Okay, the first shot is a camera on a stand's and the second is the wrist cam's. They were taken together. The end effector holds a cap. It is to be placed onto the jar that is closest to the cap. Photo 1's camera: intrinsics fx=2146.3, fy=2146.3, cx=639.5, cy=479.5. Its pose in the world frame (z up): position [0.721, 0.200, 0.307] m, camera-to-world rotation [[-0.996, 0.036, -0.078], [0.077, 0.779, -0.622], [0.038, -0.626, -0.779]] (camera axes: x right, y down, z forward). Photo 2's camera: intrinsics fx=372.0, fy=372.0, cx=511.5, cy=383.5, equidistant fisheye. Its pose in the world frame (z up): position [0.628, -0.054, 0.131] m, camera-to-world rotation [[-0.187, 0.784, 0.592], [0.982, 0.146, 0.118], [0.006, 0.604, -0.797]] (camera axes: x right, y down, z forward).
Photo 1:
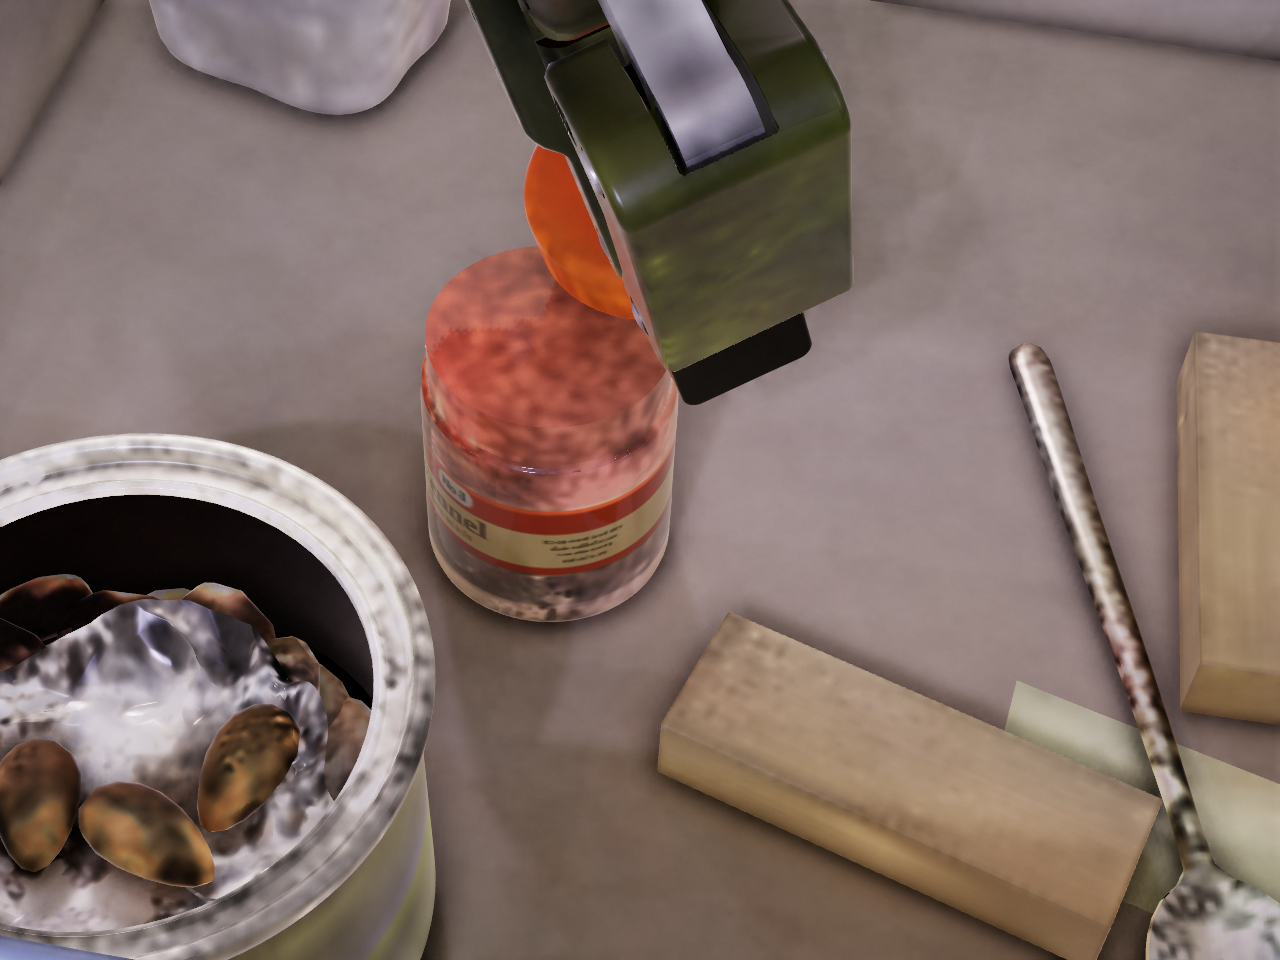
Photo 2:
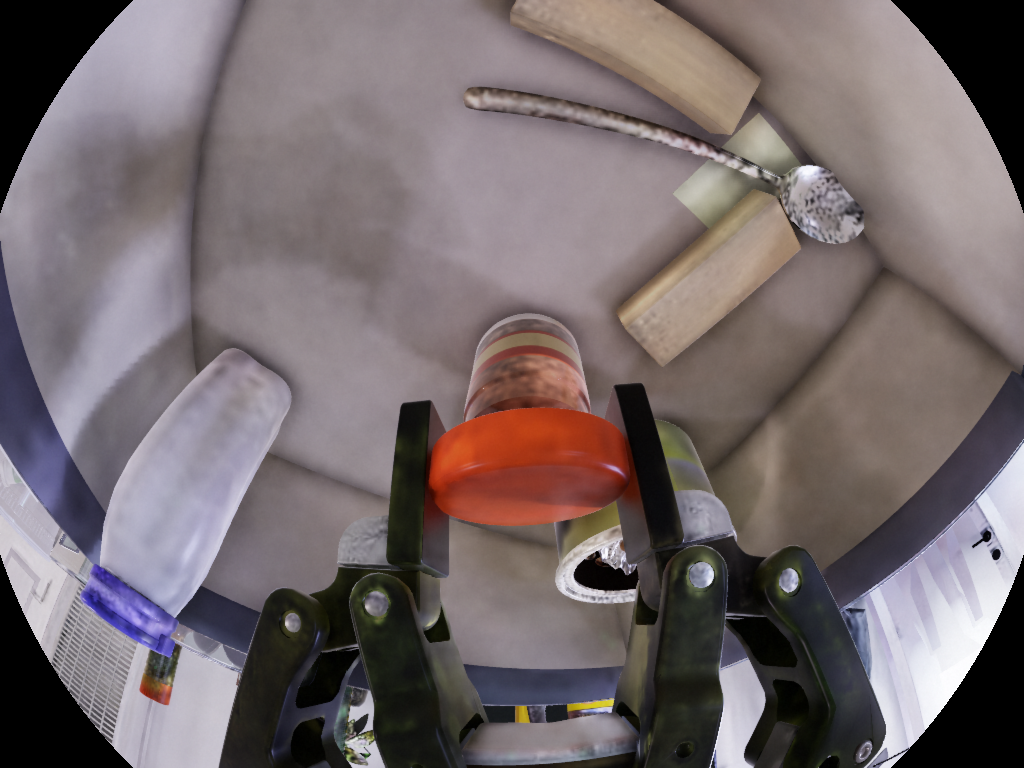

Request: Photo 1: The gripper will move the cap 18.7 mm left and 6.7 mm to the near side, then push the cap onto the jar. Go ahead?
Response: No. Swing the cap's rear end 15° right and 7° to the far side, pivoting on its leading end. Then make that move, and guide it straight on.
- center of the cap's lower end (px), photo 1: (674, 208)
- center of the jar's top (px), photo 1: (550, 332)
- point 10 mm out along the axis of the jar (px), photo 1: (550, 289)
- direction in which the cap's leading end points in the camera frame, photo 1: [0.23, 0.52, 0.82]
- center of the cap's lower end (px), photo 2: (528, 458)
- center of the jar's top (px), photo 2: (527, 447)
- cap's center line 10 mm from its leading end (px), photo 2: (531, 500)
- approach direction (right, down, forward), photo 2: [-0.01, -0.60, 0.80]
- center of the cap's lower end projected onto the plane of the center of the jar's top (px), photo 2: (525, 396)
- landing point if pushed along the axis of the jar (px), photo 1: (667, 307)
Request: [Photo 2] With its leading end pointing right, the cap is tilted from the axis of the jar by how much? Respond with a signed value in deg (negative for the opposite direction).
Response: -1
